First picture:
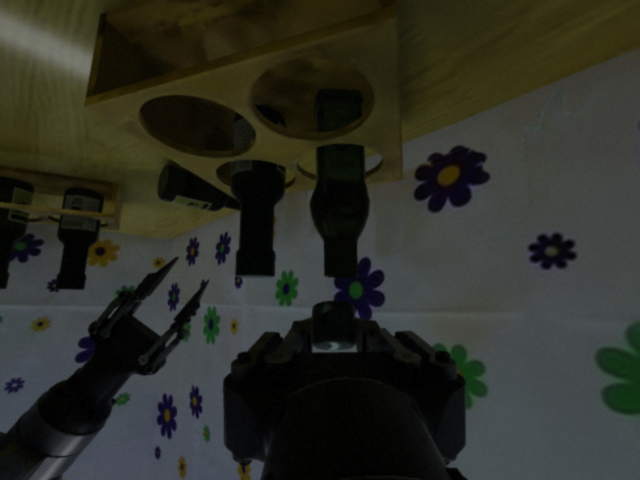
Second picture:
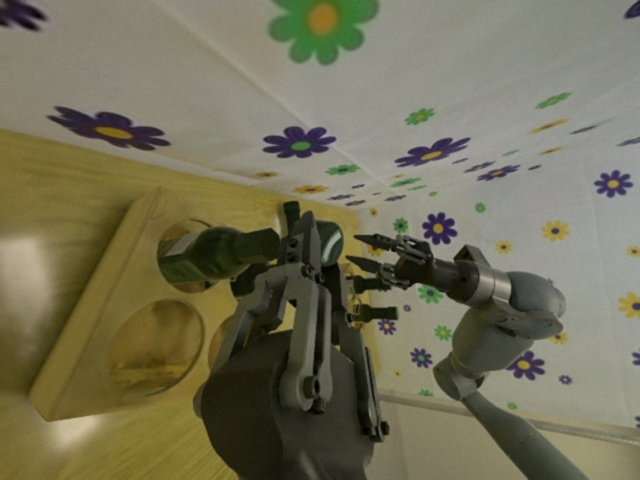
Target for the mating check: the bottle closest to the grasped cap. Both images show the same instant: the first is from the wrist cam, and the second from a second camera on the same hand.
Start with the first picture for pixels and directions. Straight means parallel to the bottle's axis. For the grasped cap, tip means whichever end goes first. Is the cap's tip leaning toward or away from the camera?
It's leaning away from the camera.
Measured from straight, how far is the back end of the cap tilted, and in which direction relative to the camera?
20°, toward the camera
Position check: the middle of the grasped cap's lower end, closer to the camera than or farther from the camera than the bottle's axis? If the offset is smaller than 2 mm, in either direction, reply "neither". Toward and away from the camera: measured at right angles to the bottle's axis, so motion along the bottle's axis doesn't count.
Farther
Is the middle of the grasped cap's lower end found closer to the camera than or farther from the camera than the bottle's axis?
Farther
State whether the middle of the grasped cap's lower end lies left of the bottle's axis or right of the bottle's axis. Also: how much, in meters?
0.0069 m left
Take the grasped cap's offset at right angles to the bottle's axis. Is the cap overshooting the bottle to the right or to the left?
left
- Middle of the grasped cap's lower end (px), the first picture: (333, 306)
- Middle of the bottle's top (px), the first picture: (341, 276)
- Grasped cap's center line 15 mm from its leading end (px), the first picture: (333, 326)
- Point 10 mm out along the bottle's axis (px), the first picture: (341, 289)
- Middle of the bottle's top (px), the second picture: (270, 244)
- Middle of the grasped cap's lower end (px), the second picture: (301, 239)
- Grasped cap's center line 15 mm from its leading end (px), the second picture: (316, 241)
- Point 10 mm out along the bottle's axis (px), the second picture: (281, 242)
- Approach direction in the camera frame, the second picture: [-0.87, 0.14, 0.46]
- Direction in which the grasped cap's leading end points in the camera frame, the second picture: [-0.75, -0.13, 0.65]
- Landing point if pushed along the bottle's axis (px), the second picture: (278, 243)
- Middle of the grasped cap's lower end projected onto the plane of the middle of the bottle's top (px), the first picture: (332, 277)
